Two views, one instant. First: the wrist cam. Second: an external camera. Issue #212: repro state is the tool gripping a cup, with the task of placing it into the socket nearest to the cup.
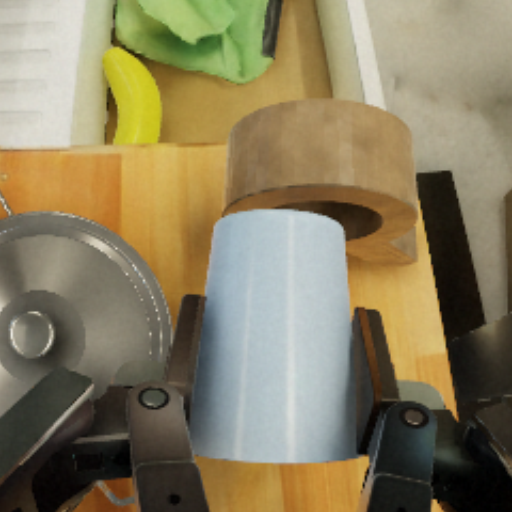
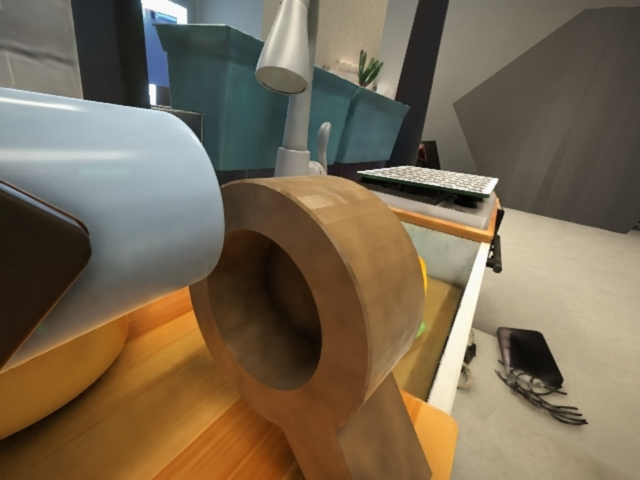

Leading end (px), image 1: (278, 227)
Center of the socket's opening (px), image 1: (320, 224)
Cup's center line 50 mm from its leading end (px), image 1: (273, 399)
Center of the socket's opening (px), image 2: (255, 311)
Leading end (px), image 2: (177, 200)
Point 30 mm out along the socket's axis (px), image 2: (130, 372)
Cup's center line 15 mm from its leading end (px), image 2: (102, 212)
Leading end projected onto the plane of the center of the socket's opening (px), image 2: (219, 196)
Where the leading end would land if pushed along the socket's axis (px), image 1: (280, 192)
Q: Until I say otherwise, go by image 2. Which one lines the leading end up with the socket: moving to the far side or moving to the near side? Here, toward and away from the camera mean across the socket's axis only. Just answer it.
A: Near side
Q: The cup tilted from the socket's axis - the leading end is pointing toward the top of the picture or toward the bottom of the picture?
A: Up
